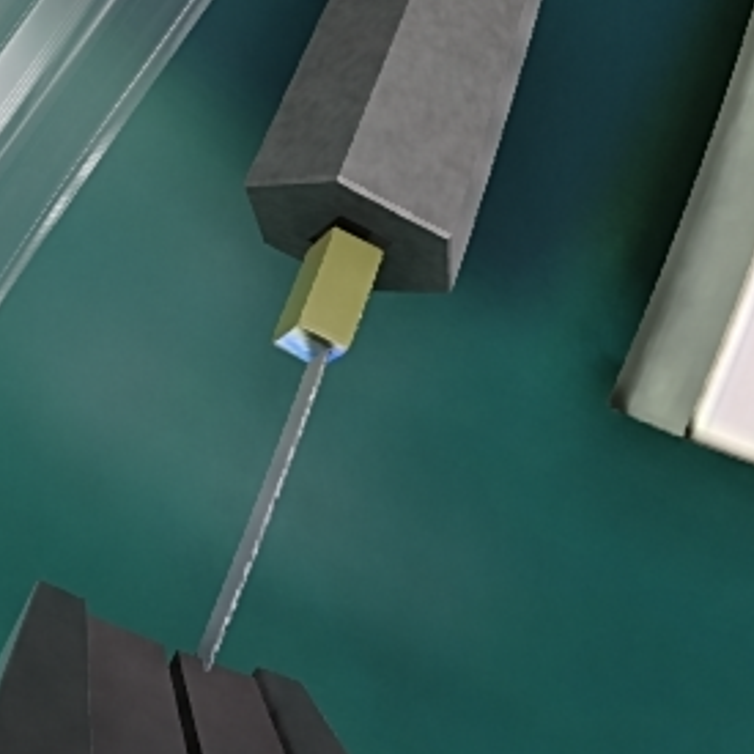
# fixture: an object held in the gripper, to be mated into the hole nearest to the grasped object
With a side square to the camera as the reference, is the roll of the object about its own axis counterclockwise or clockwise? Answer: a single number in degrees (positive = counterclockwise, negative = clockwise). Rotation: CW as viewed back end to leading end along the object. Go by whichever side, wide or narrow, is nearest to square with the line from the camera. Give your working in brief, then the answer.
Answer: Across its leading end, its midline runs from (321, 237) to (369, 260)
Square to the camera, that would run from (320, 239) to (371, 258)
So it's rolled about 14° clockwise
So: -14

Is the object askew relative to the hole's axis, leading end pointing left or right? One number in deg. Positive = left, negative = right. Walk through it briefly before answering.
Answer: Leading end at (345, 249)
30 mm back along its center line: (237, 524)
If it were straight, that would be at (233, 524)
The difference has a component of 4.2 px right
At about 11.12 px/mm, that's 4.2 / 11.12 = 0.4 mm
Its back end leans asin(0.4 / 30) = 1° that way, so its leading end points left
So: 1

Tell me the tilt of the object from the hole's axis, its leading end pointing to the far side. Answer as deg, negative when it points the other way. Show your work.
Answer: Leading end at (345, 249)
30 mm back along its center line: (237, 524)
If it were straight, that would be at (233, 524)
The difference has a component of 1.4 px to the near side
At about 1.31 px/mm, that's 1.4 / 1.31 = 1.1 mm
Its back end leans asin(1.1 / 30) = 2° that way, so its leading end points to the far side
So: 2

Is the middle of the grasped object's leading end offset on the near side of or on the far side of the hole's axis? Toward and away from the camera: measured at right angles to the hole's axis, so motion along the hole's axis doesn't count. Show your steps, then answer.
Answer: Leading end at (345, 249), hole at (349, 241)
Gap along the axis ≈ 2.1 mm
Pushed straight in, it lands at (352, 232)
Its miss has a component of 10.4 px to the near side
Scale that way ≈ 3.99 px/mm
Offset = 10.4 / 3.99 = 2.6 mm
So: Near side

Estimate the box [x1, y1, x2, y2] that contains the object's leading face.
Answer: [307, 223, 386, 273]

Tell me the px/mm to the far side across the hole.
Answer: 3.9

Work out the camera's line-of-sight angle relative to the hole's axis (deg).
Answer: 66°
